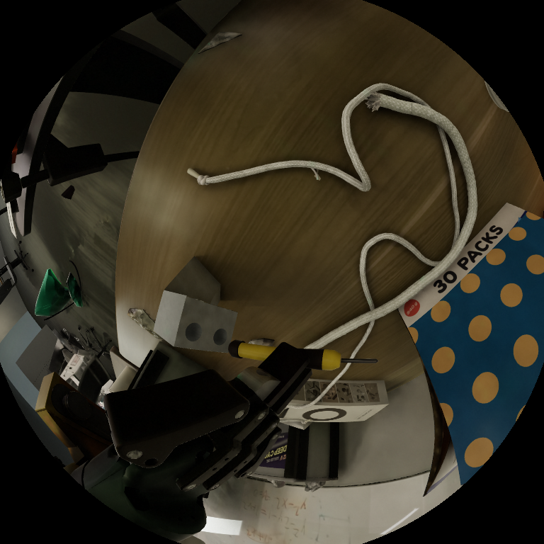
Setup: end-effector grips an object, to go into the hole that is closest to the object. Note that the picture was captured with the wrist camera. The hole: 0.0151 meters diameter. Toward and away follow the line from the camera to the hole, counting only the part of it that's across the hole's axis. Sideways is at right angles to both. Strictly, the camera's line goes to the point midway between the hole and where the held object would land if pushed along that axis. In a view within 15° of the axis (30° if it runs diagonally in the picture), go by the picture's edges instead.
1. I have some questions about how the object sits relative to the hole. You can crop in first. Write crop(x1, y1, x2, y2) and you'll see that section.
crop(150, 270, 270, 390)
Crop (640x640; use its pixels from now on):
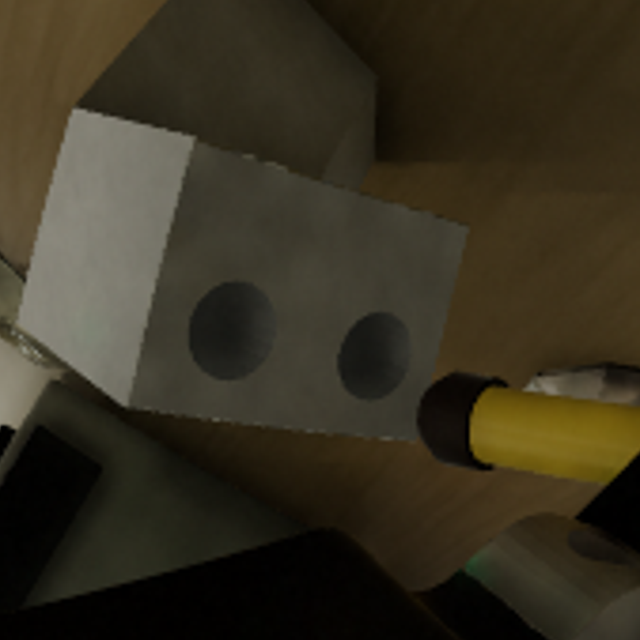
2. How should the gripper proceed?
Swing the object's back end 9.7° down in the image and 11.2° closer to the camera, pivoting on its leading end. Move the object 4.8 mm up in the image and 5.1 mm farther from the camera. Then push it straight in.
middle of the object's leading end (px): [436, 414]
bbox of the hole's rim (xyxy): [338, 312, 411, 401]
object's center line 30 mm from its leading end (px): [628, 446]
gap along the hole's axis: 22.8 mm
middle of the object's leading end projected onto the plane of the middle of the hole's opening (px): [342, 374]
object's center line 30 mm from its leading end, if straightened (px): [596, 476]
